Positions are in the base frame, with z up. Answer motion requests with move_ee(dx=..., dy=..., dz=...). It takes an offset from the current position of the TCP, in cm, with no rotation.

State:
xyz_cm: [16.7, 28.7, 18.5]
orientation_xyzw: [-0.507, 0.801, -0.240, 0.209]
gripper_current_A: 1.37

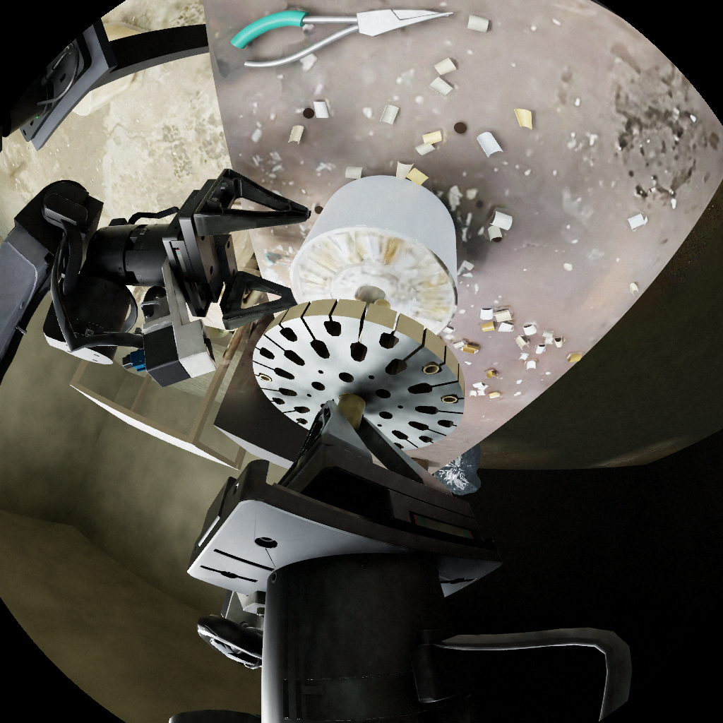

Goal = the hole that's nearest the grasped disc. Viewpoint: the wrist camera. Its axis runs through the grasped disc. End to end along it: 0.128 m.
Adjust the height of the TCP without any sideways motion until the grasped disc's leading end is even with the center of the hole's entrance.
move_ee(dx=0.0, dy=0.0, dz=-0.4)
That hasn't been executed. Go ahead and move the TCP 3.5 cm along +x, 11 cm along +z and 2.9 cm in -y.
move_ee(dx=3.5, dy=-2.9, dz=11.0)
